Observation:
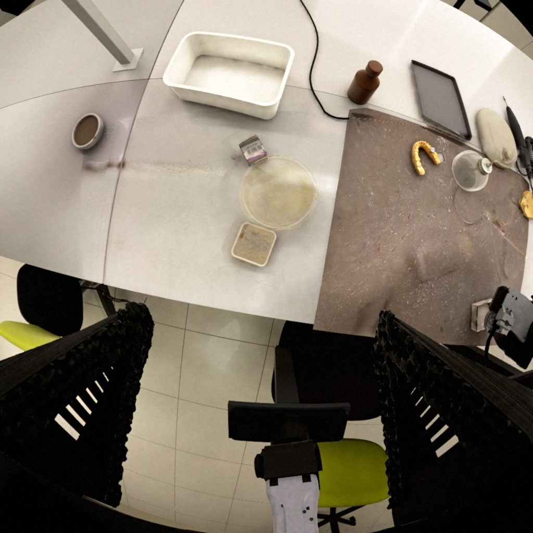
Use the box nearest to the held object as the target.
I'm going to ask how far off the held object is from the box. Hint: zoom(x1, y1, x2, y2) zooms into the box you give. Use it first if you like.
zoom(433, 260, 533, 360)
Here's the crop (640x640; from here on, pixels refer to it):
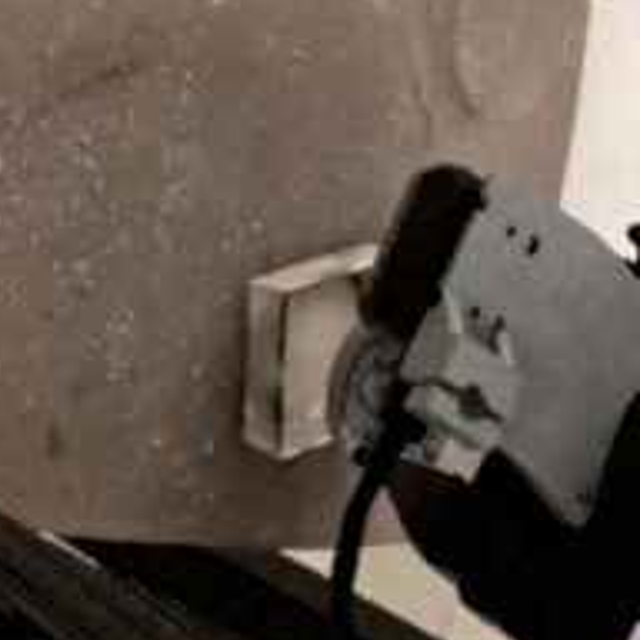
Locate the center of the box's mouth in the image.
[342, 356]
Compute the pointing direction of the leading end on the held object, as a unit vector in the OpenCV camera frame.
[0.22, 0.04, 0.97]
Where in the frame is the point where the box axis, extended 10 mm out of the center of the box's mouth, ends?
[364, 364]
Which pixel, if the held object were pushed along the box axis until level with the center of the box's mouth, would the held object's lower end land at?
[343, 370]
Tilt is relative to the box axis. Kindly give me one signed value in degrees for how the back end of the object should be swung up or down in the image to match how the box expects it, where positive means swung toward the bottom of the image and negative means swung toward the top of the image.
+4°
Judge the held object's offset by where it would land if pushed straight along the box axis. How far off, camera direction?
2.7 mm too far from the camera.
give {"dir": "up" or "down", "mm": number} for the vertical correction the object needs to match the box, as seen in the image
{"dir": "up", "mm": 3.8}
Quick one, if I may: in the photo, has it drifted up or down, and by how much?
Down, 3.8 mm
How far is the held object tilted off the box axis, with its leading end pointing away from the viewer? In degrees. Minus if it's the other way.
13
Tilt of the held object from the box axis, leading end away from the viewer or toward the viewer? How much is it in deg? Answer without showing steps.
Away, 13 degrees
